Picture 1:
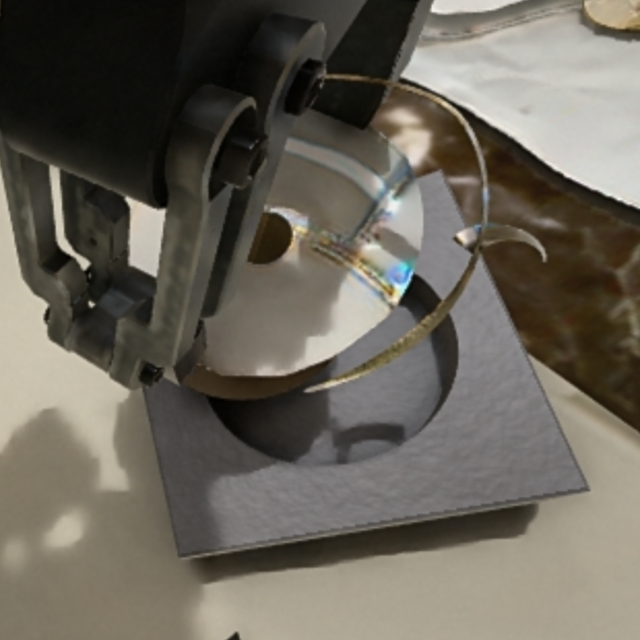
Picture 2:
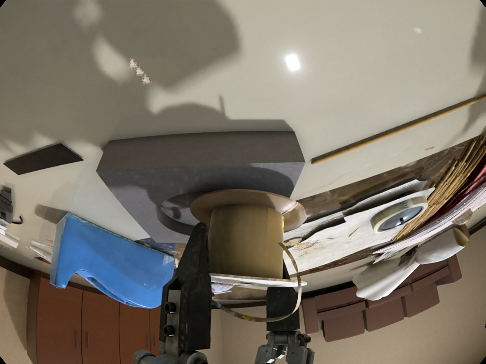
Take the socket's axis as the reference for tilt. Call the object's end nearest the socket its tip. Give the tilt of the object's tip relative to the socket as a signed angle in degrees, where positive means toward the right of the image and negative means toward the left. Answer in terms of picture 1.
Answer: -8°

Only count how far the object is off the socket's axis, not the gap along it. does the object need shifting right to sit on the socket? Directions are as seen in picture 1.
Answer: yes

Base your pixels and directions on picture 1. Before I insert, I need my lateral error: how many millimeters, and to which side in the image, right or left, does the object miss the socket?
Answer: 27.2 mm, left

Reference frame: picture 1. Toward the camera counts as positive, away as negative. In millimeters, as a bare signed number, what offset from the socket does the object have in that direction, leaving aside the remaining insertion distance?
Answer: -17.8

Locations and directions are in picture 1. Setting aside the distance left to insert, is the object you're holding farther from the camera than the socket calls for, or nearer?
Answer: Farther

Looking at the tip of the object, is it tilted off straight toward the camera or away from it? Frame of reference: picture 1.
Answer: Away
